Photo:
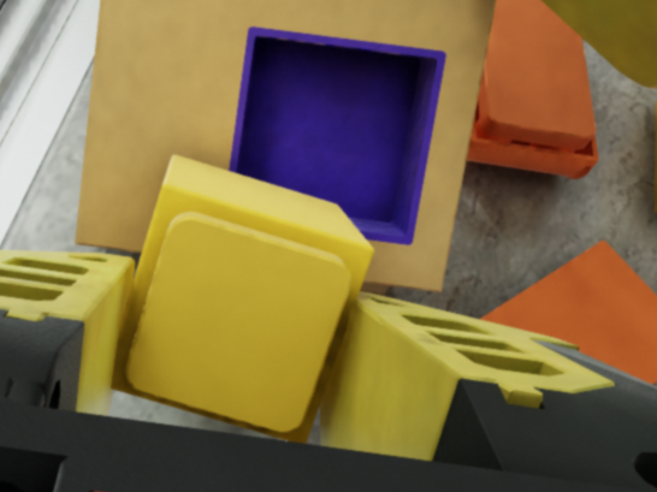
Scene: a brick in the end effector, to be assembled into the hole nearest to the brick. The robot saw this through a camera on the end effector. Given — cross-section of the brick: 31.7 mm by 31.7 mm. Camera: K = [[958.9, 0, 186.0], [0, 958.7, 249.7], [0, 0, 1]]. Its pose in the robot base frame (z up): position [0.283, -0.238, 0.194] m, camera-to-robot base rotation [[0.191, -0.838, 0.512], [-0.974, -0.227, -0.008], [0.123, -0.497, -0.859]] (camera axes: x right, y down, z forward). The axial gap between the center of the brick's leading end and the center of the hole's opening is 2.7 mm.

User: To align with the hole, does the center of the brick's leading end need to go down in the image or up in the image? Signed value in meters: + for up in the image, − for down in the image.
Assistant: 0.0224
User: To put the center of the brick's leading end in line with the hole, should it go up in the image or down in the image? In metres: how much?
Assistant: up, 0.0224 m
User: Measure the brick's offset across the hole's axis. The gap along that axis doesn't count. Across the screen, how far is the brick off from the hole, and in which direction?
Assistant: 18.3 mm to the left
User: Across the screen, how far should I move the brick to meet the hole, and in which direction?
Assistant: 18.3 mm to the right
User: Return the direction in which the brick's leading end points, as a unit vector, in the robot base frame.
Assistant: [0.68, 0.02, -0.73]
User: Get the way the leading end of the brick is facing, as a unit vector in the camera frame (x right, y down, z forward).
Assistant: [0.02, -0.21, 0.98]
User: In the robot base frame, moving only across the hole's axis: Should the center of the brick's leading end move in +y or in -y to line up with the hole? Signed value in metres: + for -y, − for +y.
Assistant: 0.0128
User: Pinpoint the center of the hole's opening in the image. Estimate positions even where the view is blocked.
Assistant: [331, 138]
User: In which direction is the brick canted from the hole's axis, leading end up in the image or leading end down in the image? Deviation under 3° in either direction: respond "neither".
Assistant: neither
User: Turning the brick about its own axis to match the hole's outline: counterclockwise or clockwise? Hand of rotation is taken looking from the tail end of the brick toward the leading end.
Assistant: counterclockwise
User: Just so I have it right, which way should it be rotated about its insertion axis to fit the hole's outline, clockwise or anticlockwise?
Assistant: Anticlockwise
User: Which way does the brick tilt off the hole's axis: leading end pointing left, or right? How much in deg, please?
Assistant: left, 1.1°
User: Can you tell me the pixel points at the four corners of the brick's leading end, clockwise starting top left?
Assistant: [172, 153], [339, 204], [285, 363], [123, 315]
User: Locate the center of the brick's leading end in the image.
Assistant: [229, 260]
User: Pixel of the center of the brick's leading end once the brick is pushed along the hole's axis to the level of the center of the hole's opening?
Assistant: [229, 257]
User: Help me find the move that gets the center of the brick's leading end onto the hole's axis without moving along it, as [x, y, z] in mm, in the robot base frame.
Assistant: [19.0, -12.8, 17.6]
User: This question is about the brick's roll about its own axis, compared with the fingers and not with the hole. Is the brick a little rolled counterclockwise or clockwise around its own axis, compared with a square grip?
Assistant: clockwise
